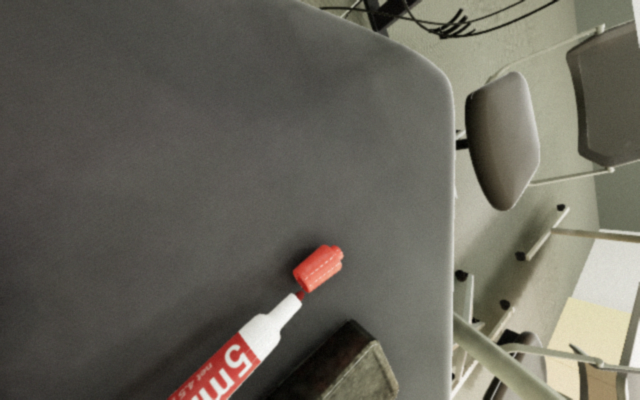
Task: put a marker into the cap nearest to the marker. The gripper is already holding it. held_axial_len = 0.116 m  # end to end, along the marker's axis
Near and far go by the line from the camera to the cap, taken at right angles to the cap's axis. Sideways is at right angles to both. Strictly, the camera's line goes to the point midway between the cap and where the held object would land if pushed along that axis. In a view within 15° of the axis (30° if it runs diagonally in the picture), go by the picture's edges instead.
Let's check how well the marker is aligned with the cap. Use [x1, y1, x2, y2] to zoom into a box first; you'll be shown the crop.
[220, 240, 330, 350]
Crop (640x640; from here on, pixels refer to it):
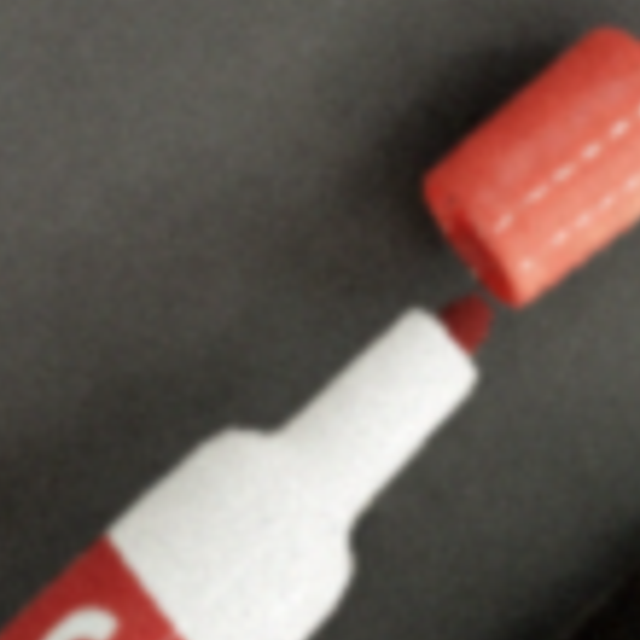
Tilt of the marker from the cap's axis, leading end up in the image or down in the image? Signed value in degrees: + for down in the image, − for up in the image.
-5
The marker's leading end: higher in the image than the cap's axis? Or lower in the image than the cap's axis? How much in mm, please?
lower, 5.3 mm
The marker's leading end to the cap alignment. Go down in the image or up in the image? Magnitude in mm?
up, 5.3 mm
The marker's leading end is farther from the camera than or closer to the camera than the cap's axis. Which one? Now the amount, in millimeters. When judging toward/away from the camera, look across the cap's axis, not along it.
Can't tell exactly from this view: probably between 6.0 mm closer and 6.0 mm farther. A closer look or another angle would help.
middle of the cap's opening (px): [468, 243]
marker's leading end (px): [484, 303]
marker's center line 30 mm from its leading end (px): [224, 568]
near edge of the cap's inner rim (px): [479, 233]
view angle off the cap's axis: 79°
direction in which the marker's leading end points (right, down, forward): [0.68, -0.54, 0.50]
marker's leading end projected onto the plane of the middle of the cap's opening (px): [508, 283]
